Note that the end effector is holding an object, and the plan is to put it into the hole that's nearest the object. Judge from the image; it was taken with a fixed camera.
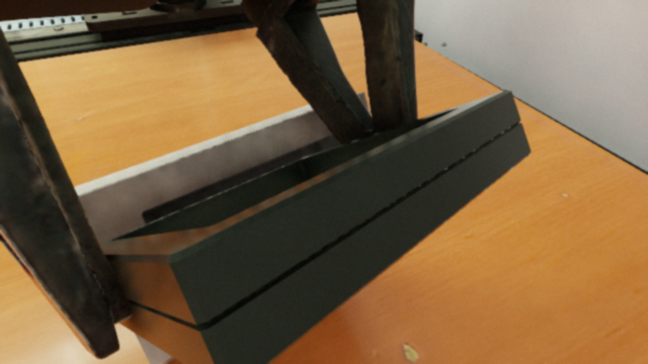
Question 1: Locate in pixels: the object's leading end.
(220, 219)
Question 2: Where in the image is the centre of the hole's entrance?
(264, 187)
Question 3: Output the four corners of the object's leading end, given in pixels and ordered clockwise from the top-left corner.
(70, 255), (303, 157), (318, 194), (96, 310)
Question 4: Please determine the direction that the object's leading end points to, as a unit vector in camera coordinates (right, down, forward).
[-0.61, 0.14, 0.78]
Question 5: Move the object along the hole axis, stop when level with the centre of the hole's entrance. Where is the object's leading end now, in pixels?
(210, 214)
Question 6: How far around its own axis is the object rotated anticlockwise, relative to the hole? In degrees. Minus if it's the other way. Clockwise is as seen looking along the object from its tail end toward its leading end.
-1
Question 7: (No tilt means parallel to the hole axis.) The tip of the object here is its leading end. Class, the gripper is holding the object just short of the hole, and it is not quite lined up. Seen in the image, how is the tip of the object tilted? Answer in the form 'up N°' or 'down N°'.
down 13°
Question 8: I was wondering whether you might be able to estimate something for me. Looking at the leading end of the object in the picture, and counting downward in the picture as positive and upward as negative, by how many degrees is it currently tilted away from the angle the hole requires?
+13°
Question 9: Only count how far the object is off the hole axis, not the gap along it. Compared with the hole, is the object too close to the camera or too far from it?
Too close
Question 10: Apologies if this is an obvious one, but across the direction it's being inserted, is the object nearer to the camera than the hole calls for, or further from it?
nearer
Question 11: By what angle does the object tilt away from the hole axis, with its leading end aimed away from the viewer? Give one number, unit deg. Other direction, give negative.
-3
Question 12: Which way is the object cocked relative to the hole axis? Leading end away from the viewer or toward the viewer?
toward
